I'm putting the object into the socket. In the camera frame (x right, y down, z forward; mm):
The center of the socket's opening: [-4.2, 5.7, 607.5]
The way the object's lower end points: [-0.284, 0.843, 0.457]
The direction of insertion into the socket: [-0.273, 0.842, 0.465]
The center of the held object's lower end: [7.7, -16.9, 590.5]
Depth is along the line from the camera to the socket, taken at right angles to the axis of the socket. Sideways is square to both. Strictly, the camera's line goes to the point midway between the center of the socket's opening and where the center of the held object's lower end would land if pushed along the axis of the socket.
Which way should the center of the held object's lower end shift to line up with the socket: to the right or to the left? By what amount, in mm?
left, 4.3 mm

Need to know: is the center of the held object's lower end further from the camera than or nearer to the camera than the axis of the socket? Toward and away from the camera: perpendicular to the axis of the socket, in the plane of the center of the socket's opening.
nearer

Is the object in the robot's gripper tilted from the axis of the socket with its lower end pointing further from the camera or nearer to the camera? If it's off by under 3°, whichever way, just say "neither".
neither

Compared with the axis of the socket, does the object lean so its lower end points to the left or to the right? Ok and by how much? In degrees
left, 0.6°
